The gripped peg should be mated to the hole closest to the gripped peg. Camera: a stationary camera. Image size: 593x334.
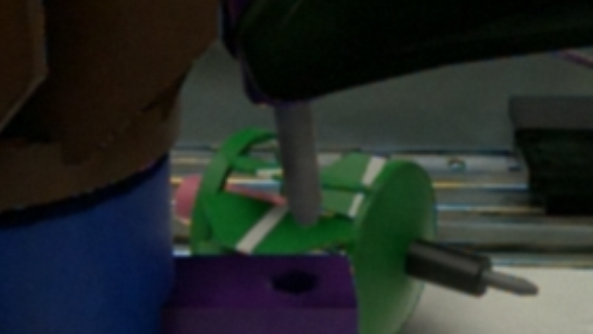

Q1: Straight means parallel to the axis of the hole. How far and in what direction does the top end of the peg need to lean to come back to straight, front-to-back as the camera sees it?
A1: 6.0° away from the camera

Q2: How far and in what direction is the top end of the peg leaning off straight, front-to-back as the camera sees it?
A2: 6.0° toward the camera

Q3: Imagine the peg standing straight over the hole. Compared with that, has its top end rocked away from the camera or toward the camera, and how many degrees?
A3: Toward the camera, 6.0 degrees.

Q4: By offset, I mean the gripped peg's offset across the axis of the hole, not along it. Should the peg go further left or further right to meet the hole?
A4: left

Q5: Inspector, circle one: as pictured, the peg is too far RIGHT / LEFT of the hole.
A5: Right

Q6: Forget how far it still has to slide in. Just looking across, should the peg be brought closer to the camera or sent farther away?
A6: farther away

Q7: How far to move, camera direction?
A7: 1.6 mm away from the camera.

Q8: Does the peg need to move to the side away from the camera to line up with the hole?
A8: Yes

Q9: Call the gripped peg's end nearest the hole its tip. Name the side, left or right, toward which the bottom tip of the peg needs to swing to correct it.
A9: left

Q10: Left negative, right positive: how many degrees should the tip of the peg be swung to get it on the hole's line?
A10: -6.4°
